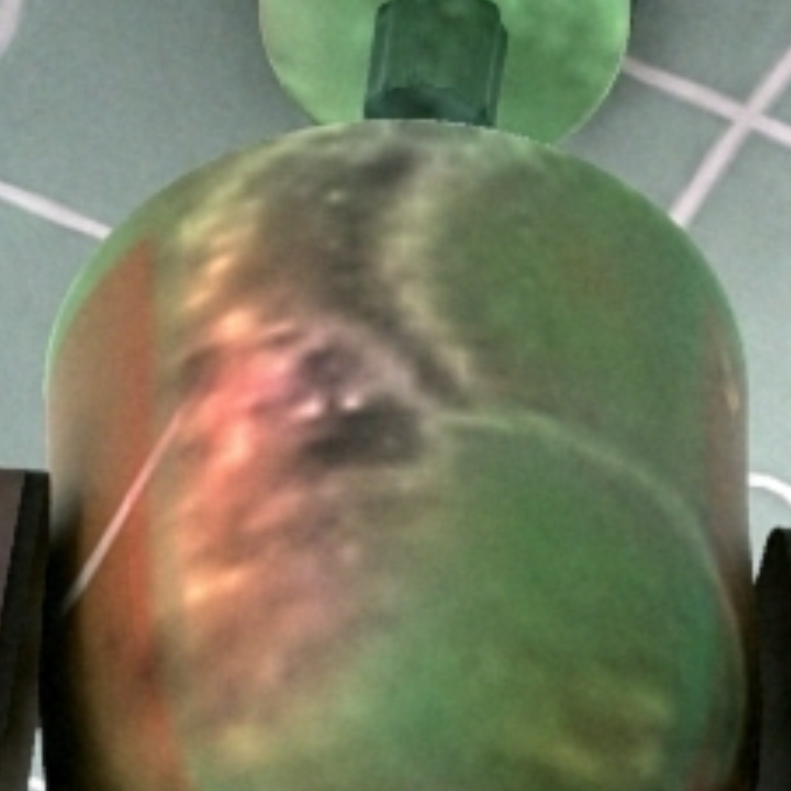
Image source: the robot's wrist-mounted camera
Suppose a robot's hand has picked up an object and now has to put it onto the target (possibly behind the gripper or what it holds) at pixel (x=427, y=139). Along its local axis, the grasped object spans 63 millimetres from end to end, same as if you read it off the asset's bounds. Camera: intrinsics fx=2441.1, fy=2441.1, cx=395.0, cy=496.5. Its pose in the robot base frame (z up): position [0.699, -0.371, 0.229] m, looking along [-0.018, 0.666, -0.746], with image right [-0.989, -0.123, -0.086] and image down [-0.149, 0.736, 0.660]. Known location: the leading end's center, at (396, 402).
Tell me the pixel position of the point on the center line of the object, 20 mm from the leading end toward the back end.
(397, 565)

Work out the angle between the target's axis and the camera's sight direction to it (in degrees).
33

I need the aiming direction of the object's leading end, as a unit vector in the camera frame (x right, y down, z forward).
[0.00, -0.68, 0.73]

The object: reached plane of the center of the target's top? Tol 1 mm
No

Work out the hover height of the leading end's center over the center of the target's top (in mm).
36

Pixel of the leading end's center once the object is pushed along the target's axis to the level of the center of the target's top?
(428, 169)

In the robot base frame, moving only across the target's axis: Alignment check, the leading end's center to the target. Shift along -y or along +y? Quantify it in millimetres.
3 mm -y

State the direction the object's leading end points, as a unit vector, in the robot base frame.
[0.09, -0.02, -1.00]

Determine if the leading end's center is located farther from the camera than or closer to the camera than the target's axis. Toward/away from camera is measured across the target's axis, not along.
Farther

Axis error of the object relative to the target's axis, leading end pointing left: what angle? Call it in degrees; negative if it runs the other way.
5

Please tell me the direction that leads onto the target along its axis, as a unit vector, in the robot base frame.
[0.00, 0.00, -1.00]
